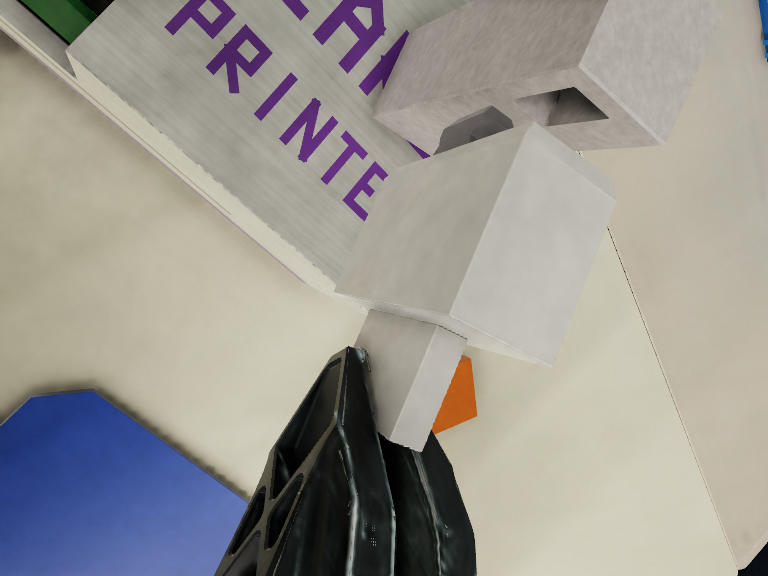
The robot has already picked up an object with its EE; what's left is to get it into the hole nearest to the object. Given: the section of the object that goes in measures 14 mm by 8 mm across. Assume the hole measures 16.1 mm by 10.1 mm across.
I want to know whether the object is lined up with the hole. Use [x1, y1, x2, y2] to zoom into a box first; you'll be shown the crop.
[320, 0, 740, 420]
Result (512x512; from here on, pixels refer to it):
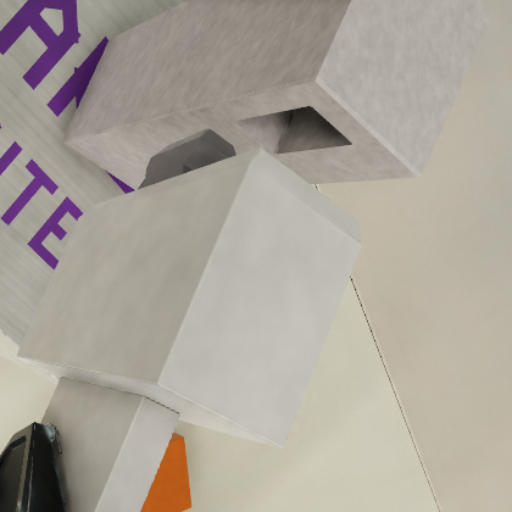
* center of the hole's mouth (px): (291, 132)
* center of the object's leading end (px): (200, 144)
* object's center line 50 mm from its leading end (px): (71, 444)
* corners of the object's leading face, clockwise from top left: (163, 143), (208, 122), (241, 146), (193, 164)
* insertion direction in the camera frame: [0.42, -0.91, 0.03]
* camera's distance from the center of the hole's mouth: 11.0 cm
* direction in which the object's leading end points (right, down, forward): [0.40, -0.91, 0.12]
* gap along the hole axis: 6.9 mm
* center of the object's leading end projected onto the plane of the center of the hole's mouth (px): (218, 104)

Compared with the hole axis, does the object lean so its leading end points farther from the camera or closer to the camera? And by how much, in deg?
farther, 5.0°

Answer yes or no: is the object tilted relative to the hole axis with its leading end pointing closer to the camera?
no

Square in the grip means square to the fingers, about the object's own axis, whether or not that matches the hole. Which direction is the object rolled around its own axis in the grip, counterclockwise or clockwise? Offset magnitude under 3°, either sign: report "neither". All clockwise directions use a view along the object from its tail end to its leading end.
counterclockwise

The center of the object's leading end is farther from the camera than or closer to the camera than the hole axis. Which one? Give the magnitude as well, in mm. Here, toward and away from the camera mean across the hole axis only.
farther, 0.5 mm

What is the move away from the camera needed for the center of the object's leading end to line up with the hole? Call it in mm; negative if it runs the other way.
-0.5

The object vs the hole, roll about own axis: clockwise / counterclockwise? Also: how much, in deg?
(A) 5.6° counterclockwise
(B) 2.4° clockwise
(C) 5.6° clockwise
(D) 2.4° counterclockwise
A

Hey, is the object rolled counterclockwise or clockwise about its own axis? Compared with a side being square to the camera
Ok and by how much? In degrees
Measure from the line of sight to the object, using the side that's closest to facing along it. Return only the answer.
clockwise, 25.8°

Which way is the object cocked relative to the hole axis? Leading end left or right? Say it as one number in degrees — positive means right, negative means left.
-1.5

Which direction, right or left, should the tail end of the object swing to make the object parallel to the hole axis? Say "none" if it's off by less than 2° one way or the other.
none

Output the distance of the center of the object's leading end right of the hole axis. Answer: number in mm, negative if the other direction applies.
-11.8

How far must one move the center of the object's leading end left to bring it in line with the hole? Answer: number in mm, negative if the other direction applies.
-11.8
